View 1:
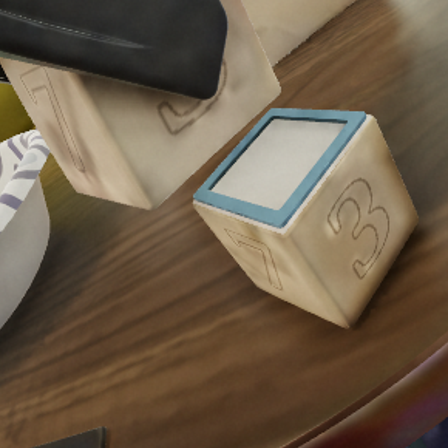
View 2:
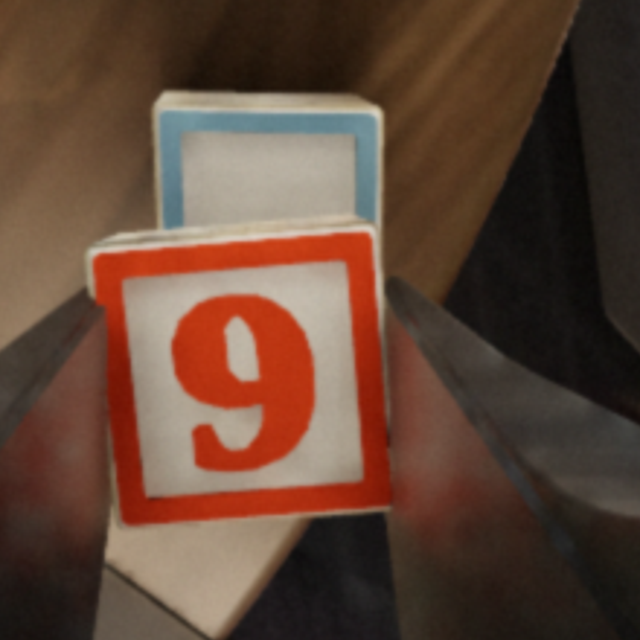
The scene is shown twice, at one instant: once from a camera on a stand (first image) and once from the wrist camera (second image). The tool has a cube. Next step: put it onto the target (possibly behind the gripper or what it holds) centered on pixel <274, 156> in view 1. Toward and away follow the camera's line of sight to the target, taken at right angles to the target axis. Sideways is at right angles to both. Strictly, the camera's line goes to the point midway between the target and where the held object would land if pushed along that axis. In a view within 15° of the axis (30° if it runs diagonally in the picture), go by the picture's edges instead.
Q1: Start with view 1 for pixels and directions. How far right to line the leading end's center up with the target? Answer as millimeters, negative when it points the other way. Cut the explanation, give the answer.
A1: 13.2
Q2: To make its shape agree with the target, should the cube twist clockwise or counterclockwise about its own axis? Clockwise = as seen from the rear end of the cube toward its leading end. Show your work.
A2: Across its leading end, its midline runs from [108, 203] to [230, 97]
Matched to the target, that would run from [105, 202] to [235, 96]
So it's rolled about 5° counterclockwise
Answer: Clockwise
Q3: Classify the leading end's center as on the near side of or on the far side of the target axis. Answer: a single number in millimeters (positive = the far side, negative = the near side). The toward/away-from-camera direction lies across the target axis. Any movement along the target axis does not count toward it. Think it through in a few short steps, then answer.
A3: Leading end at [173, 145], target at [274, 156]
Gap along the axis ≈ 14.7 mm
Pushed straight on, it lands at [221, 204]
Its miss has a component of 6.6 px to the near side
Scale that way ≈ 2.67 px/mm
Offset = 6.6 / 2.67 = 2.5 mm
Answer: -2.5
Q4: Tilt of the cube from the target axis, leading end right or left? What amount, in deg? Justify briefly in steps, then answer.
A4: Leading end at [173, 145]
10 mm back along its center line: [143, 96]
If it were straight, that would be at [138, 100]
The difference has a component of 6.6 px right
At about 6.16 px/mm, that's 6.6 / 6.16 = 1.1 mm
Its rear end leans asin(1.1 / 10) = 6° that way, so its leading end points left
Answer: 6° left
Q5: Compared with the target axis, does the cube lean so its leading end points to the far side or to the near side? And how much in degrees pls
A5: 3° to the near side
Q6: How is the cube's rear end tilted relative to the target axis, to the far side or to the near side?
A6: Far side
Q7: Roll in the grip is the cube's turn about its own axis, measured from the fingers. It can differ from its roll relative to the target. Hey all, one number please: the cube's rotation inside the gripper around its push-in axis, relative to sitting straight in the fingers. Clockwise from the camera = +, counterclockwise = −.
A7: -5°
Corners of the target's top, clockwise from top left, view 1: [271, 107], [371, 109], [279, 226], [187, 198]
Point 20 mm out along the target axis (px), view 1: [215, 71]
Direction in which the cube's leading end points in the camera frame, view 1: [0.40, 0.80, 0.45]
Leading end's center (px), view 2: [246, 344]
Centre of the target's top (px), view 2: [269, 217]
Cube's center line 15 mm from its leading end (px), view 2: [245, 367]
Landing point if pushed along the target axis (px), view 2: [246, 313]
